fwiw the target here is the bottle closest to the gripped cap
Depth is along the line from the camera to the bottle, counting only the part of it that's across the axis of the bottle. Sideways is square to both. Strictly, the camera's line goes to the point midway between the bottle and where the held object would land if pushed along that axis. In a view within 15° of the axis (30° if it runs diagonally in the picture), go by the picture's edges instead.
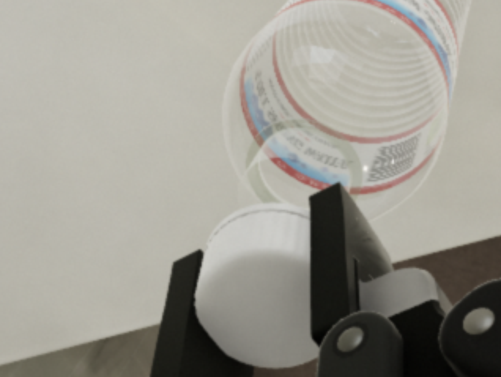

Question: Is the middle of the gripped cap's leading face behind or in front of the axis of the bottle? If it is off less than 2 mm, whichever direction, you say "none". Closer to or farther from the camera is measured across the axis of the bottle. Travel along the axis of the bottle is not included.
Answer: in front

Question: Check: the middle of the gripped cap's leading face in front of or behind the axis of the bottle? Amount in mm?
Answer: 4.8 mm in front

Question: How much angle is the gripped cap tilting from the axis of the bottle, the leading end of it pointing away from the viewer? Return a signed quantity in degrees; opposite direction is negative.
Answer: +6.7

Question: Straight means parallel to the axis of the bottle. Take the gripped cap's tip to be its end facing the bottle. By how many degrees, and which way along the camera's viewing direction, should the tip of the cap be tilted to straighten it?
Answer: 6.7° toward the camera

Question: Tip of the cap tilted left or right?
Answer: Left

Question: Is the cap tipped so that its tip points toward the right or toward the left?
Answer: Its tip points toward the left.

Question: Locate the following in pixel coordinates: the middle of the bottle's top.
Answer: (302, 174)

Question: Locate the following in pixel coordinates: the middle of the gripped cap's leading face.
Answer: (275, 263)

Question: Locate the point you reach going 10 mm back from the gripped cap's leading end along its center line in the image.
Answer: (271, 295)

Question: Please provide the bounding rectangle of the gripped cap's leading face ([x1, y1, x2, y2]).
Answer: [204, 203, 346, 319]

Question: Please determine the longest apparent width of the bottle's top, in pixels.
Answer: 120

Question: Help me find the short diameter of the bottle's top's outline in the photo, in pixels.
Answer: 99

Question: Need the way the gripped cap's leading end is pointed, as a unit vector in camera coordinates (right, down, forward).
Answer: [0.06, -0.44, 0.90]

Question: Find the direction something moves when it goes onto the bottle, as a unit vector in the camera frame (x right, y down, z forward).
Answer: [0.28, -0.45, 0.85]

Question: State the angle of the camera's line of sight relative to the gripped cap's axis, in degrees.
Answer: 36.2

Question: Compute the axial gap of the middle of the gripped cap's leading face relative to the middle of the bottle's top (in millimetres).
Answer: 39.6

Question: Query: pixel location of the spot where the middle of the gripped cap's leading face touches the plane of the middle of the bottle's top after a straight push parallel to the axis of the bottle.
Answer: (322, 166)

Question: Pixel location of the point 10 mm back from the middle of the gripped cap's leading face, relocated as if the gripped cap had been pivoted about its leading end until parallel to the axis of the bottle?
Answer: (259, 296)
